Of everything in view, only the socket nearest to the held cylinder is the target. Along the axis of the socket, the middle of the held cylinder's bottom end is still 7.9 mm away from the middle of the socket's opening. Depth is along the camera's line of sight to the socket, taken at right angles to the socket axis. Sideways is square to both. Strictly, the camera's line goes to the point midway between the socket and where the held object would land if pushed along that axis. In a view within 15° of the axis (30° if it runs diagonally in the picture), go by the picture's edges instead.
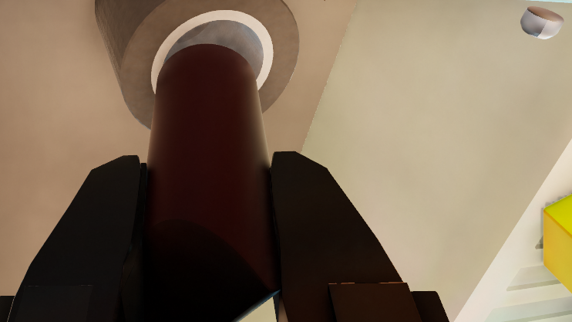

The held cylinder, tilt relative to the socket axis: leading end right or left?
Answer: right

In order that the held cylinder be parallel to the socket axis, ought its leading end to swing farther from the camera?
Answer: no

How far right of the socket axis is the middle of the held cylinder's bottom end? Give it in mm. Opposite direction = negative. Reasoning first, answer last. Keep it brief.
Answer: Leading end at [206, 86], socket at [213, 67]
Gap along the axis ≈ 7.9 mm
Pushed straight in, it lands at [197, 70]
Its miss has a component of 15.6 px left
Scale that way ≈ 3.54 px/mm
Offset = 15.6 / 3.54 = 4.4 mm
=> -4.4

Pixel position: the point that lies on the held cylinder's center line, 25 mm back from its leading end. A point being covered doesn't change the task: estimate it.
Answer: [207, 142]

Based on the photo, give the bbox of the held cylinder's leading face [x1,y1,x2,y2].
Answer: [156, 42, 256, 127]

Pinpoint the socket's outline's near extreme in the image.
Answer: [191, 29]
